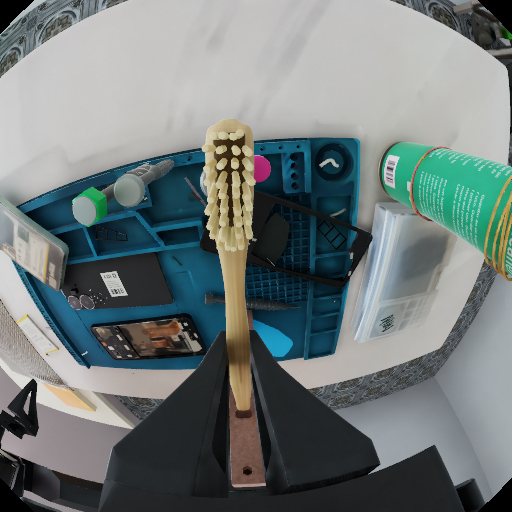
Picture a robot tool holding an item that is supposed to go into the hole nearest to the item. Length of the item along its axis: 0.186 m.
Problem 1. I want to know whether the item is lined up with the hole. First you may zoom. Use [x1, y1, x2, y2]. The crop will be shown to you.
[190, 370, 290, 470]
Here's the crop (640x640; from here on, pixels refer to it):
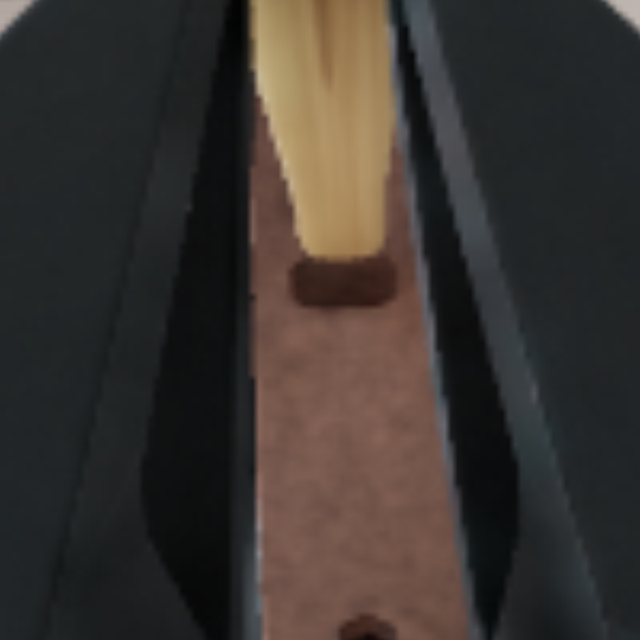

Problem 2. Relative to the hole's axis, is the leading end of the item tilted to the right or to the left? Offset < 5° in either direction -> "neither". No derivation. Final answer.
neither

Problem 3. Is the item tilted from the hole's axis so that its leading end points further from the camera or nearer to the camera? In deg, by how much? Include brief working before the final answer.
Leading end at [343, 249]
50 mm back along its center line: [331, 106]
If it were straight, that would be at [333, 53]
The difference has a component of 51.2 px nearer to the camera
At about 8.61 px/mm, that's 51.2 / 8.61 = 5.9 mm
Its rear end leans asin(5.9 / 50) = 7° that way, so its leading end points further from the camera
So: Further, 7°

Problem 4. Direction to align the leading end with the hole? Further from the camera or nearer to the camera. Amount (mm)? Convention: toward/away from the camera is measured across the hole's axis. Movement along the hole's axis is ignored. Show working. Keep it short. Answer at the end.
Leading end at [343, 249], hole at [344, 281]
Gap along the axis ≈ 4.1 mm
Pushed straight in, it lands at [344, 261]
Its miss has a component of 20.2 px further from the camera
Scale that way ≈ 6.92 px/mm
Offset = 20.2 / 6.92 = 2.9 mm
So: Nearer, 2.9 mm

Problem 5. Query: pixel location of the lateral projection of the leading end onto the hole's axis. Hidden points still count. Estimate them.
[343, 270]
